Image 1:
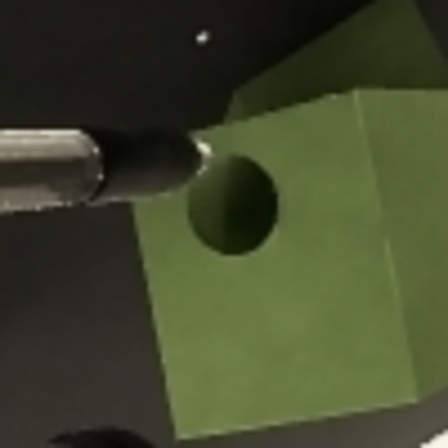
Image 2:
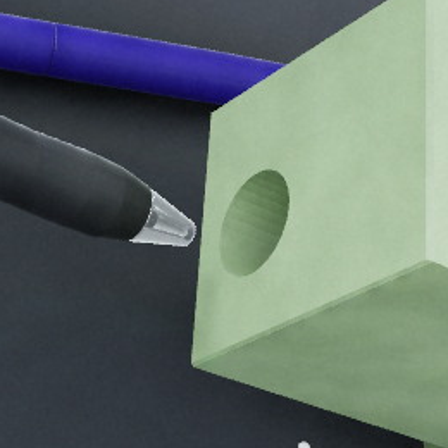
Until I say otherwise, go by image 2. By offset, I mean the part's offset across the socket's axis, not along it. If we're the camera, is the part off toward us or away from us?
away from us

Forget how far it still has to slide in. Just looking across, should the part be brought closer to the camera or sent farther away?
closer

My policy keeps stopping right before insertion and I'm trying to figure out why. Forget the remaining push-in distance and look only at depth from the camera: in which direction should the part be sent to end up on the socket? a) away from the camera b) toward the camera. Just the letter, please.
b

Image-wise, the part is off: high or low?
Low

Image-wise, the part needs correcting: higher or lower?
Higher

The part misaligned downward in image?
Yes
